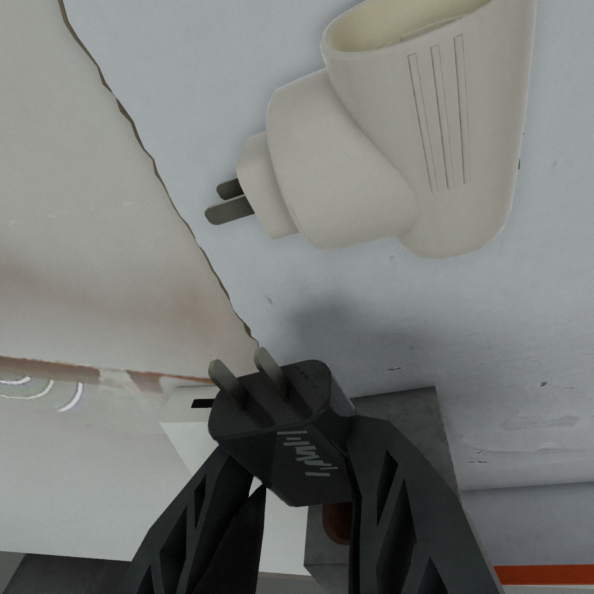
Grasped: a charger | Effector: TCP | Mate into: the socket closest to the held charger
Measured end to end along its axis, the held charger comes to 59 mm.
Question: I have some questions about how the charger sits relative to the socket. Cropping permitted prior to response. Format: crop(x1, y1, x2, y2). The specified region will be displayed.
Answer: crop(150, 264, 480, 594)
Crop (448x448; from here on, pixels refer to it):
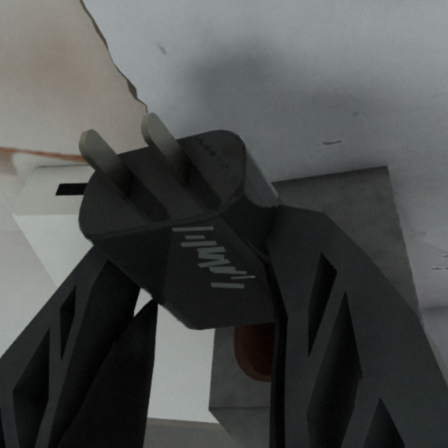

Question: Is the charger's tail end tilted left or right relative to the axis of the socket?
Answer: Left

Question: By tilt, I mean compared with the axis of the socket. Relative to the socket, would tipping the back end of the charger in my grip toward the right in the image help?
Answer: Yes

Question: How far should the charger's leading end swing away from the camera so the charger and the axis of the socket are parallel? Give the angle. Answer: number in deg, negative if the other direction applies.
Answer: -1

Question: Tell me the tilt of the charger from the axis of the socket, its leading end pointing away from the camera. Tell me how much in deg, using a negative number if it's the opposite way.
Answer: 1
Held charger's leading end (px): [244, 282]
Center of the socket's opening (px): [311, 327]
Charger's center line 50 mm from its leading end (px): [138, 158]
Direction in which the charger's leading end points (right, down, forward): [0.43, 0.71, 0.56]
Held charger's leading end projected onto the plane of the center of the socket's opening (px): [279, 345]
